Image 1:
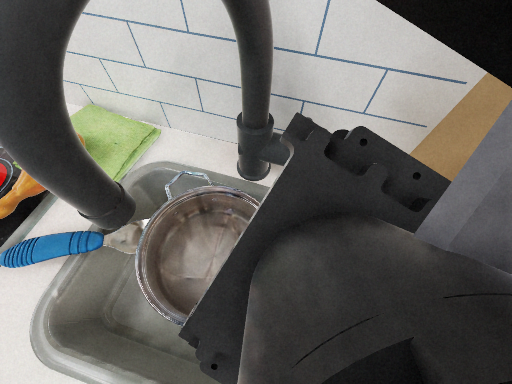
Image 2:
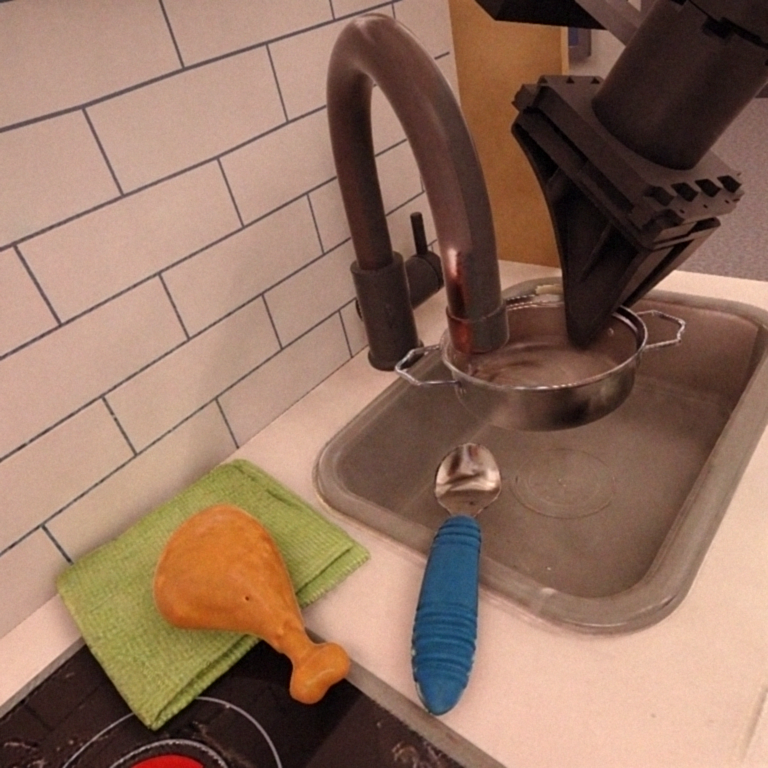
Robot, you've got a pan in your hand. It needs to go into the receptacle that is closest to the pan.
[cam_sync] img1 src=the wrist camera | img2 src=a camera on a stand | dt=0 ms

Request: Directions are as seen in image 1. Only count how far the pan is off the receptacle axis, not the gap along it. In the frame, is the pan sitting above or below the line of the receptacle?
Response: Above
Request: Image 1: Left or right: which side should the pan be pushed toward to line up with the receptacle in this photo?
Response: right
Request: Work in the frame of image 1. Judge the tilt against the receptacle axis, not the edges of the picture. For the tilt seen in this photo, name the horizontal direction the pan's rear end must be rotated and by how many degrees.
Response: Left, 4°
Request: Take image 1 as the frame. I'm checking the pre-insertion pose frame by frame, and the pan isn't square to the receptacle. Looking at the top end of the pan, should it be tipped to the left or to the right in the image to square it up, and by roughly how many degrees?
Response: To the left, about 4°
